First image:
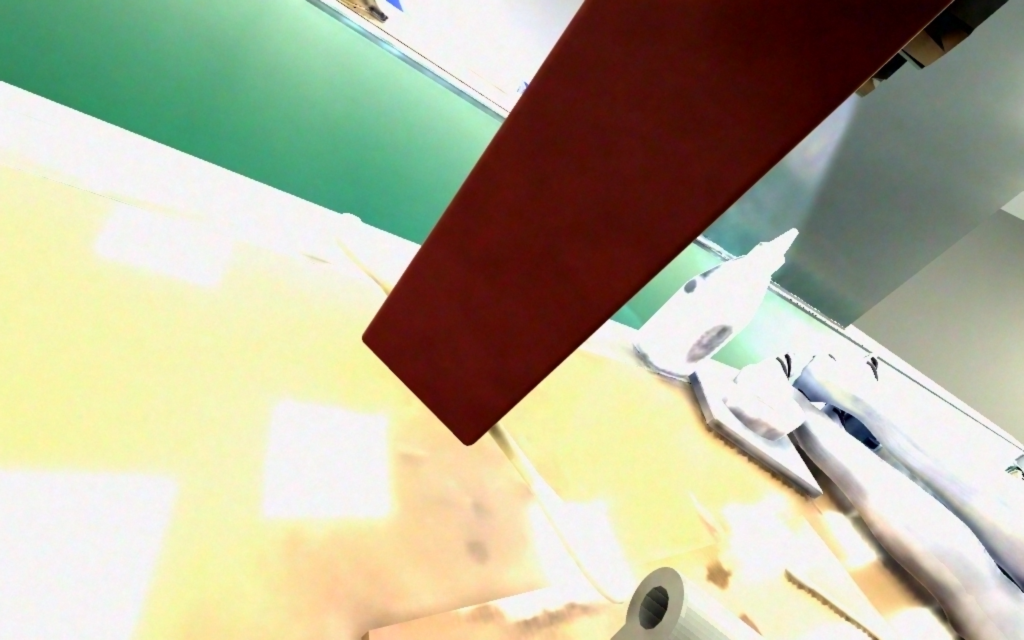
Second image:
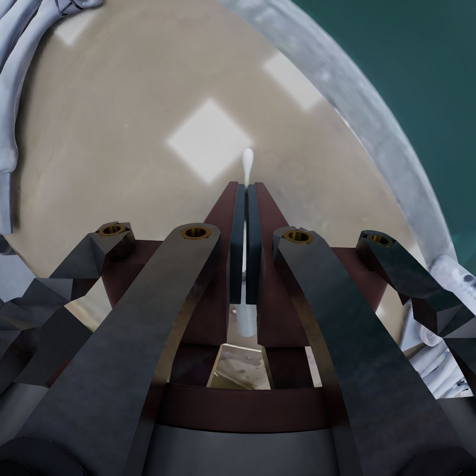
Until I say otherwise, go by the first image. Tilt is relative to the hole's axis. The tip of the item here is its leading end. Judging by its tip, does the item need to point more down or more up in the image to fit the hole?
up

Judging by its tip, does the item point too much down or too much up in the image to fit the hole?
down

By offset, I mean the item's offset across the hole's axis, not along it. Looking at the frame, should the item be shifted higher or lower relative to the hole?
Higher

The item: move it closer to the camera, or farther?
Closer
